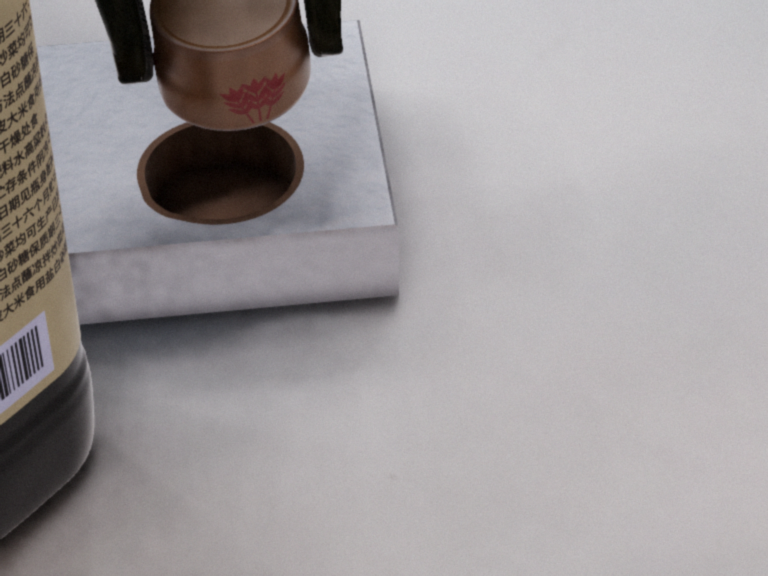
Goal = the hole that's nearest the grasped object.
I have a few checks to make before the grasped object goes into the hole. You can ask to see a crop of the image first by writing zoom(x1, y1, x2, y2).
zoom(20, 0, 420, 400)
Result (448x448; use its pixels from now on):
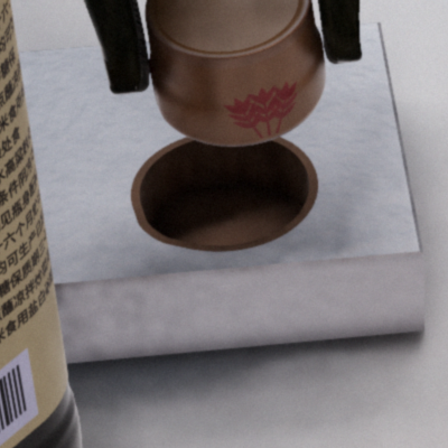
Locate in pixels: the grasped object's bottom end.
(240,89)
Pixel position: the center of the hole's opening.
(223,188)
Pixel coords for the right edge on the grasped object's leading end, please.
(326,79)
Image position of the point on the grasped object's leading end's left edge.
(154,99)
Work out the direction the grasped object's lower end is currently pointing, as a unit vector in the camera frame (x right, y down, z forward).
[0.06, 0.66, 0.75]
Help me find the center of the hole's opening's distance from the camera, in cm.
49.5 cm
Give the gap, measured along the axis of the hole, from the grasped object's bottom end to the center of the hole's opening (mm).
26.7 mm
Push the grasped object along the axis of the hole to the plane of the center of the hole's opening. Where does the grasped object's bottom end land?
(248,193)
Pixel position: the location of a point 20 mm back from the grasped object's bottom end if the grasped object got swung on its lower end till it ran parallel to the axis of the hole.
(234,6)
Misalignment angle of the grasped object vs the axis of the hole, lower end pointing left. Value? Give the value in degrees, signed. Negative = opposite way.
-3
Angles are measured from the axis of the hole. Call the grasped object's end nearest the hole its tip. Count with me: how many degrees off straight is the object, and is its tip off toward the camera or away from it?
5 degrees, away from the camera.
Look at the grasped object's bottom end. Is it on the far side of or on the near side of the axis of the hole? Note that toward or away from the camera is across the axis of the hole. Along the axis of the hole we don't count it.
Near side
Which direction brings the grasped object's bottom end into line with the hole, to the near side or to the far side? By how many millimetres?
Far side, 2.0 mm
